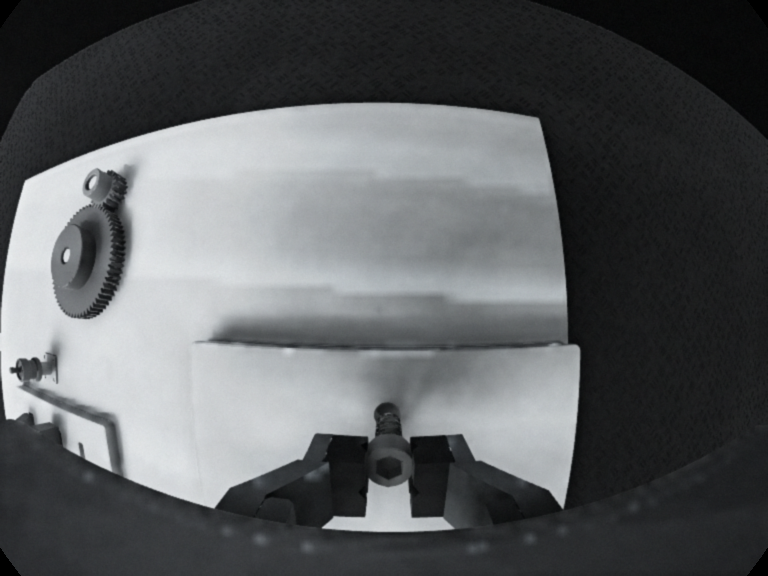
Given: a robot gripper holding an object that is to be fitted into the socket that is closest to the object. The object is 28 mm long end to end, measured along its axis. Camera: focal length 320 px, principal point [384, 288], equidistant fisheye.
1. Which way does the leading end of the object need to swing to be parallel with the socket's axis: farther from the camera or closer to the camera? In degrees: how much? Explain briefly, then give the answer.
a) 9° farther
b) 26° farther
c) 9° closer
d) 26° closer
Leading end at [388, 423]
20 mm back along its center line: [388, 452]
If it were straight, that would be at [389, 442]
The difference has a component of 9.8 px farther from the camera
At about 3.24 px/mm, that's 9.8 / 3.24 = 3.0 mm
Its rear end leans asin(3.0 / 20) = 9° that way, so its leading end points closer to the camera
Final answer: a

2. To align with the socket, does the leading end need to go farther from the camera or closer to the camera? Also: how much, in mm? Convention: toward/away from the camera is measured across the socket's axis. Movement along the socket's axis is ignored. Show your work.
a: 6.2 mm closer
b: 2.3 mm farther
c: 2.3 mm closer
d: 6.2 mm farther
Leading end at [388, 423], socket at [387, 415]
Gap along the axis ≈ 2.4 mm
Pushed straight in, it lands at [388, 421]
Its miss has a component of 6.3 px farther from the camera
Scale that way ≈ 2.74 px/mm
Offset = 6.3 / 2.74 = 2.3 mm
Final answer: c

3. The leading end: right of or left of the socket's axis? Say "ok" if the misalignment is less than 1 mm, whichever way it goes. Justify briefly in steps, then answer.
Leading end at [388, 423], socket at [387, 415]
Gap along the axis ≈ 2.4 mm
Pushed straight in, it lands at [388, 421]
Its miss has a component of 0.7 px right
Scale that way ≈ 2.92 px/mm
Offset = 0.7 / 2.92 = 0.2 mm
Final answer: ok

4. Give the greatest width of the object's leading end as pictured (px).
25 px

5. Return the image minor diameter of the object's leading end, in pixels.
22 px

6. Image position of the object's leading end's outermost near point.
[387, 412]

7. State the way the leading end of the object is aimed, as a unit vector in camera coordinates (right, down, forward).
[0.01, -0.02, 1.00]

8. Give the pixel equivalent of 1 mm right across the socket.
2.9

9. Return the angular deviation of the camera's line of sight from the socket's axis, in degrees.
15°
